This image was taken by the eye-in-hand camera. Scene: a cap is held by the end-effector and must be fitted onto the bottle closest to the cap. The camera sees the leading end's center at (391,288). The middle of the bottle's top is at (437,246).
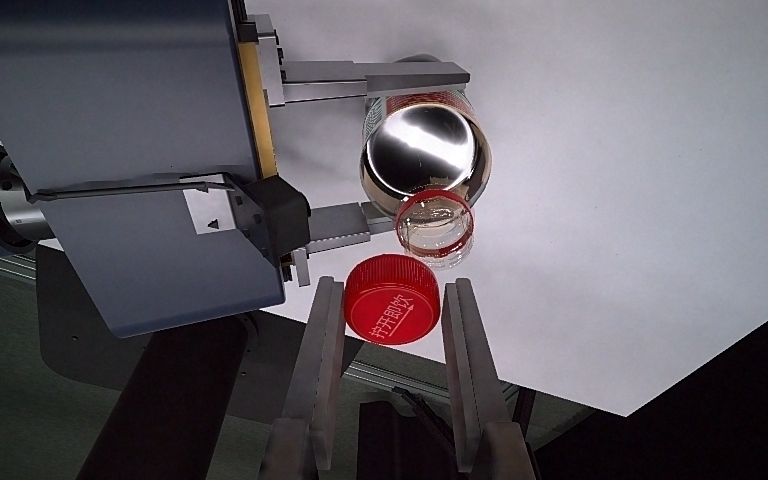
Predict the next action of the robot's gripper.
Move the cap 17 mm right and 3 mm away from the camera. Then guide it straight on.
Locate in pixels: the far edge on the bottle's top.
(439,271)
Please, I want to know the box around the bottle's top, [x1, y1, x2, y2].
[403, 218, 472, 271]
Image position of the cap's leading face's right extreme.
(438,284)
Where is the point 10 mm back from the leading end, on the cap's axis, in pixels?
(391,311)
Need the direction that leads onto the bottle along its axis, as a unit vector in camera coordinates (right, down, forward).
[-0.01, -0.61, 0.79]
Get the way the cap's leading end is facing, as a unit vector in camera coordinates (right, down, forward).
[0.01, -0.62, 0.79]
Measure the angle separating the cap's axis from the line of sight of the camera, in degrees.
45°
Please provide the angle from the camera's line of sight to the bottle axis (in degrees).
39°
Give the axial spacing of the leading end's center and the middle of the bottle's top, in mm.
23 mm
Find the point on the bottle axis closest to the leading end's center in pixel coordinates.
(445,290)
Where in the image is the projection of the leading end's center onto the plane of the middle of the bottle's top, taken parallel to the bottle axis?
(390,243)
